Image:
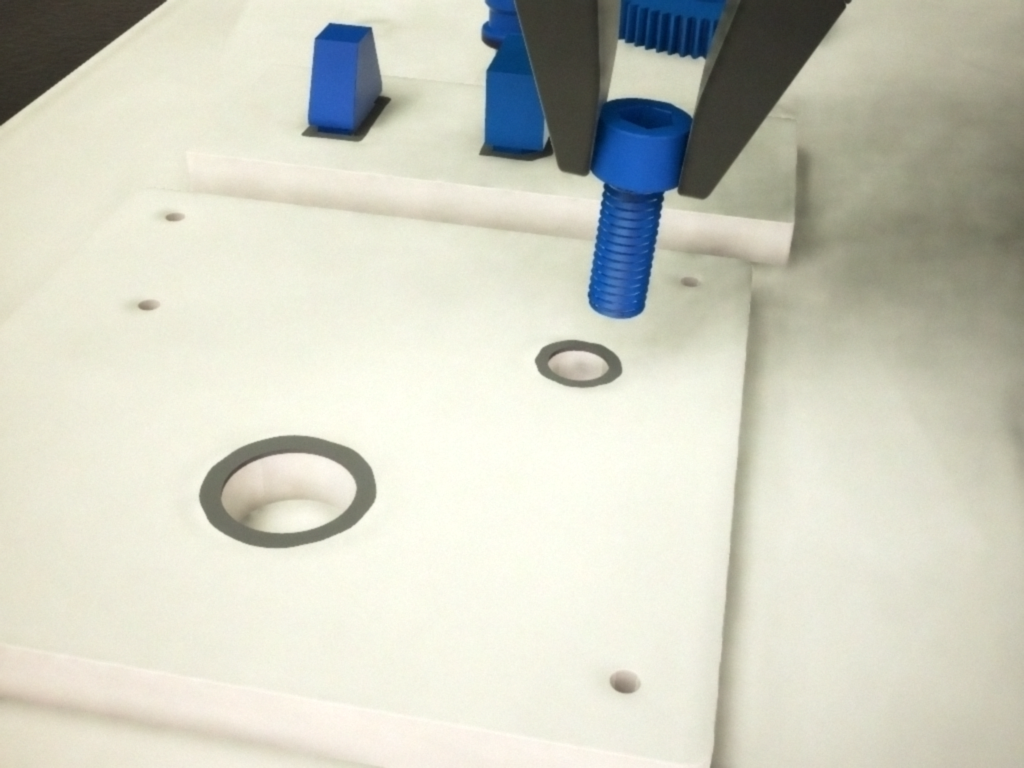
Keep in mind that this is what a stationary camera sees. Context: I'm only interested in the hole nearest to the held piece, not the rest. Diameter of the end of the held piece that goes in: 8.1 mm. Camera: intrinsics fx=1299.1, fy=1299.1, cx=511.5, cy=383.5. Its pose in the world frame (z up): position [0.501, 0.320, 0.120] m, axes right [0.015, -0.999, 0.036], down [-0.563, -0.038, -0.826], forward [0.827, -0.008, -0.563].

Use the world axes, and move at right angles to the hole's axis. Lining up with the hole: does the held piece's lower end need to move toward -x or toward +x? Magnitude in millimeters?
+x, 4.2 mm
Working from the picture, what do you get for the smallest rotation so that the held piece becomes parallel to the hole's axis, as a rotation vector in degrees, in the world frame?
[-3, 0, 0]
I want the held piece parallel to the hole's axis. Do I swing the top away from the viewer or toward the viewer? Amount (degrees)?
0 deg
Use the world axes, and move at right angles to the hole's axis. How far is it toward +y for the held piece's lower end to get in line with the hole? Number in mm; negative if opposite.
4.3
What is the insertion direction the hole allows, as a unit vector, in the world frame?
[0.00, 0.00, -1.00]
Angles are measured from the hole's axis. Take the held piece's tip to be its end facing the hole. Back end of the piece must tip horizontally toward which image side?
Left
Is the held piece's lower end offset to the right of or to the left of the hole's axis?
Right
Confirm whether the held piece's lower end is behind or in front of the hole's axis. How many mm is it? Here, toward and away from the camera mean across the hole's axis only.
In front, 3.8 mm
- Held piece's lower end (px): (615, 303)
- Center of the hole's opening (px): (578, 363)
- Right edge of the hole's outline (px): (609, 365)
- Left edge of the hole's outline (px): (547, 360)
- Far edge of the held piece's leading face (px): (616, 288)
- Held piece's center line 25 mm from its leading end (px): (642, 137)
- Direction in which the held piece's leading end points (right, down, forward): [-0.09, 0.82, 0.56]
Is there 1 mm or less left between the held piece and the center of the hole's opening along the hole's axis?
No
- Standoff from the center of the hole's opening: 13.0 mm
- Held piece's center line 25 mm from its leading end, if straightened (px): (631, 137)
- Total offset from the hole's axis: 6.0 mm
